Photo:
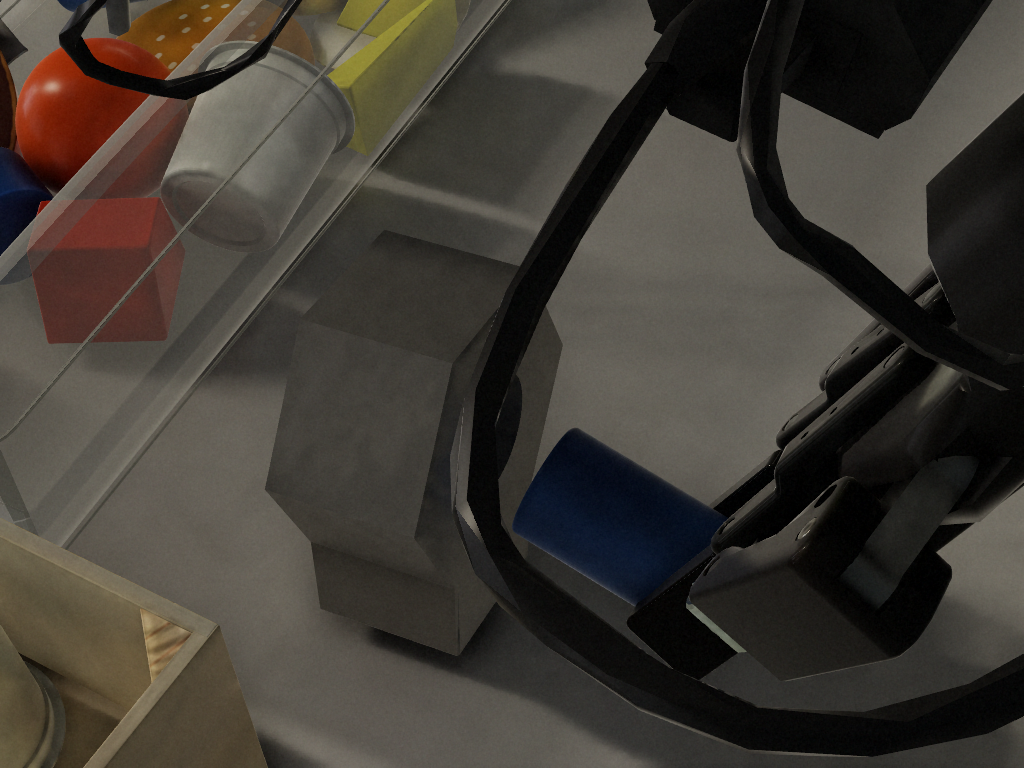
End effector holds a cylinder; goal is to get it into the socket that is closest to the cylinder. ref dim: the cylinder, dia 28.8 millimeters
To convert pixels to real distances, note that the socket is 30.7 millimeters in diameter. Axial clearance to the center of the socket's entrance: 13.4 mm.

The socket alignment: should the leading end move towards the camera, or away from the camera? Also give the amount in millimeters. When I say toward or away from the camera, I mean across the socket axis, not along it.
Towards, 3 mm

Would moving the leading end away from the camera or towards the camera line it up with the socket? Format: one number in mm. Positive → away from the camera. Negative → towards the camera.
-3

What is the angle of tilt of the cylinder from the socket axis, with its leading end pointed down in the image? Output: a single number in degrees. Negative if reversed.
-14

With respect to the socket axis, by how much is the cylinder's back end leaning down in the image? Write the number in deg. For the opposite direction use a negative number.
14

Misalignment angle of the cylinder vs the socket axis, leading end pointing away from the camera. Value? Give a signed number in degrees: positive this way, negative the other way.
-11

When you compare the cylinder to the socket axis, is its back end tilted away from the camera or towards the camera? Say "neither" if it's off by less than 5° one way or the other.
Away

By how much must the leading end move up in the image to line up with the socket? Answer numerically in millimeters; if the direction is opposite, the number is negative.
6

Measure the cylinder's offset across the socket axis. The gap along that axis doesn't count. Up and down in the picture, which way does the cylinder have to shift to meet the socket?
Up
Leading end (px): (542, 477)
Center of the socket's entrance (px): (494, 435)
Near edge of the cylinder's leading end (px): (532, 478)
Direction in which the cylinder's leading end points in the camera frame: [-0.85, -0.51, 0.16]
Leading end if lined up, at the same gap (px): (546, 450)
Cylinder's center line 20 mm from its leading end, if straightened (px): (620, 501)
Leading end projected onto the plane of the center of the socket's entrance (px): (490, 461)
